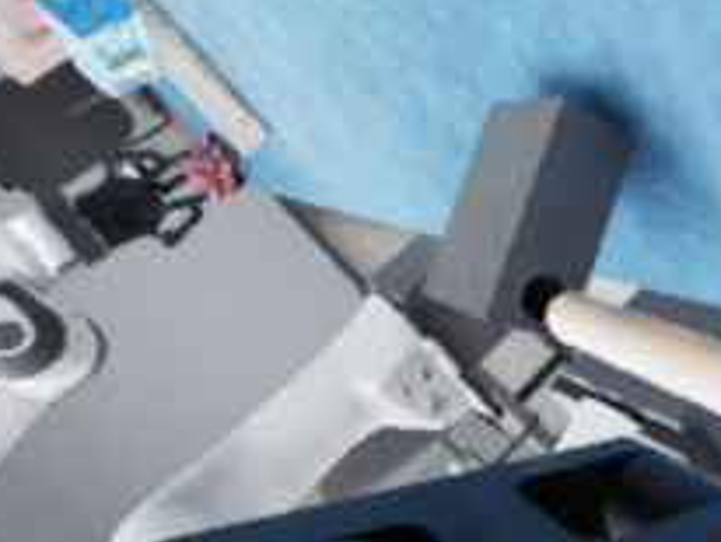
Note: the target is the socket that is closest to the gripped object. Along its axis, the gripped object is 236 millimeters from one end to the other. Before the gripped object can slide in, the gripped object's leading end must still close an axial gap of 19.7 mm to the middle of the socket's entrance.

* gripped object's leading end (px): (562, 312)
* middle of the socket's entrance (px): (543, 297)
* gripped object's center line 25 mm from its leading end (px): (611, 332)
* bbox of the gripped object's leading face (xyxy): [544, 292, 579, 332]
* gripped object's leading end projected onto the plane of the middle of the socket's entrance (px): (528, 300)
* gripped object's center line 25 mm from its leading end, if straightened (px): (612, 329)

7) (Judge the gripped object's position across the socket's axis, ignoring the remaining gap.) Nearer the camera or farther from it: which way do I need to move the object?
Farther from it.

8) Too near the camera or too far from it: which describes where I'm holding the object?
Too near the camera.

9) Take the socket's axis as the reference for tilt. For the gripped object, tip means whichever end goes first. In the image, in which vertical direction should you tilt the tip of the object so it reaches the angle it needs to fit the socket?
Down

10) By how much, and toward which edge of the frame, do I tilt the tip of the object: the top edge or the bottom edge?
1.9° toward the bottom edge

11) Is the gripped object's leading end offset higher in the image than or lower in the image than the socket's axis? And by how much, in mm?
2.4 mm lower

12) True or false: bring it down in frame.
False
